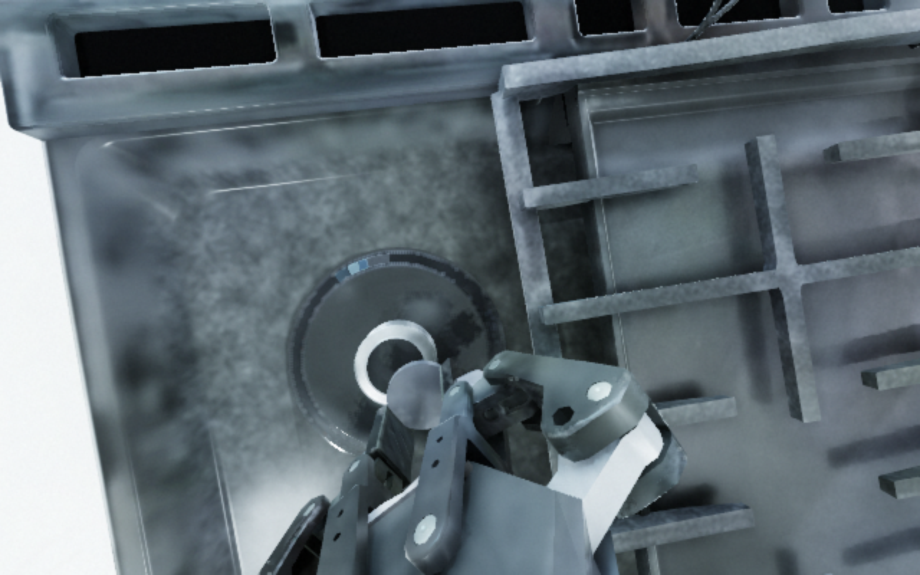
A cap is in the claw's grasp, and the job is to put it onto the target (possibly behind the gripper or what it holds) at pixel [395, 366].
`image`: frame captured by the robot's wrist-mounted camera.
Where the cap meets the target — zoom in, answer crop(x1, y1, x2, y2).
crop(340, 280, 520, 460)
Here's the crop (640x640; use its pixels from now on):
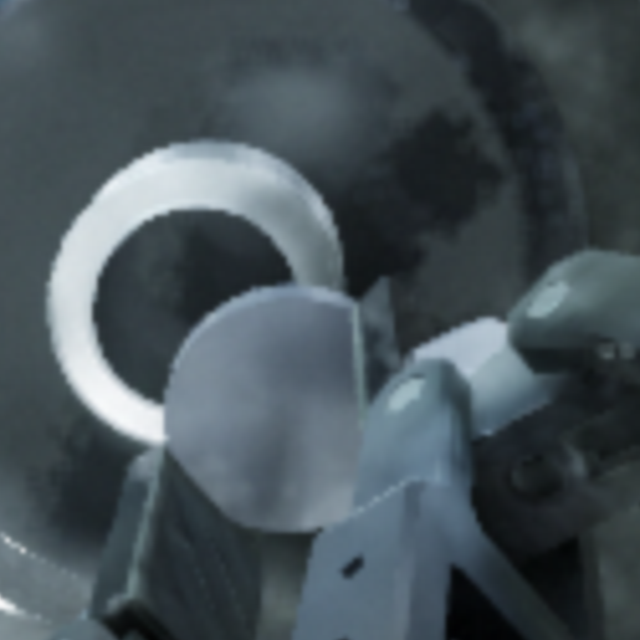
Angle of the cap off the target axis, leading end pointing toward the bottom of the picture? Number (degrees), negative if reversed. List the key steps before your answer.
Leading end at (291, 399)
10 mm back along its center line: (290, 432)
If it were straight, that would be at (290, 420)
The difference has a component of 12.8 px toward the bottom of the picture
At about 7.52 px/mm, that's 12.8 / 7.52 = 1.7 mm
Its tail end leans asin(1.7 / 10) = 10° that way, so its leading end points toward the top of the picture
=> -10
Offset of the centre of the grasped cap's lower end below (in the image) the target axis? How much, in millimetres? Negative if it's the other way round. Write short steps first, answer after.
Leading end at (291, 399), target at (196, 306)
Gap along the axis ≈ 11.8 mm
Pushed straight on, it lands at (291, 377)
Its miss has a component of 73.0 px toward the bottom of the picture
Scale that way ≈ 6.66 px/mm
Offset = 73.0 / 6.66 = 11.0 mm
=> 11.0
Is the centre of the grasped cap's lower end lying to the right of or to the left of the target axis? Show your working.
Leading end at (291, 399), target at (196, 306)
Gap along the axis ≈ 11.8 mm
Pushed straight on, it lands at (291, 377)
Its miss has a component of 95.6 px right
Scale that way ≈ 6.69 px/mm
Offset = 95.6 / 6.69 = 14.3 mm
=> Right
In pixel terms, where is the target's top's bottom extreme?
(195, 416)
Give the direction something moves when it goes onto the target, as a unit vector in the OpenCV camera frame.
[-0.10, 0.02, 0.99]
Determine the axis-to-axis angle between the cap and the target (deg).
10°
